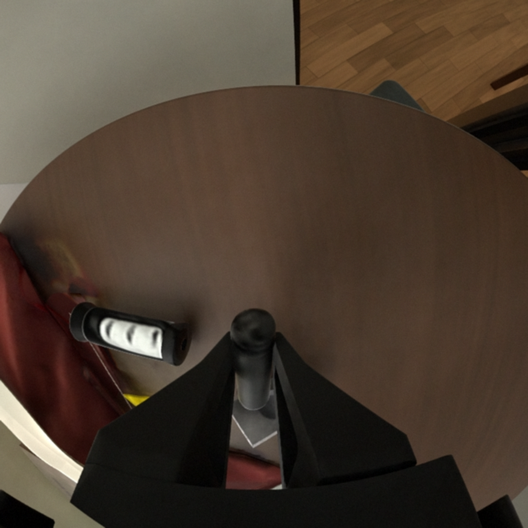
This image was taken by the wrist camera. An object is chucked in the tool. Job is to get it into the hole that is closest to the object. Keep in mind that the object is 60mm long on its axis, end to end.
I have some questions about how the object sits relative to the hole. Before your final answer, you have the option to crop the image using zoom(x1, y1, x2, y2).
zoom(190, 330, 310, 450)
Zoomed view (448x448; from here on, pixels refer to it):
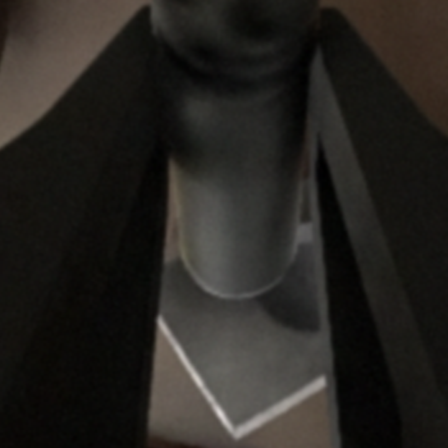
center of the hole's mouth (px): (312, 276)
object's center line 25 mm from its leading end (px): (234, 163)
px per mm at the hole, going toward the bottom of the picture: 6.4
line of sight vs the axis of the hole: 13°
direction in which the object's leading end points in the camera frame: [-0.02, 0.85, 0.52]
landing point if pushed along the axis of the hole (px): (238, 264)
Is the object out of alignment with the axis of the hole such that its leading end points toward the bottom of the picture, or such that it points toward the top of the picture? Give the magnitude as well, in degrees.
15° down
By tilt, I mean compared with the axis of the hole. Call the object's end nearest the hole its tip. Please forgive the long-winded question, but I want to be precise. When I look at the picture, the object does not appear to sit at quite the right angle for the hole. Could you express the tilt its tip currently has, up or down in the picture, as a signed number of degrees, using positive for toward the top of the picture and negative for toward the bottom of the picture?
-15°
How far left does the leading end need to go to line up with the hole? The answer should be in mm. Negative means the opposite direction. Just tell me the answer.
-11
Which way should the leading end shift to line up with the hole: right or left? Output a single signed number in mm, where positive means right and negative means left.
11
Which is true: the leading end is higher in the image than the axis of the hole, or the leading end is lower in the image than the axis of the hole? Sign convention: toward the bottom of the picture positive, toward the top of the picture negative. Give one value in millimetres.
-2
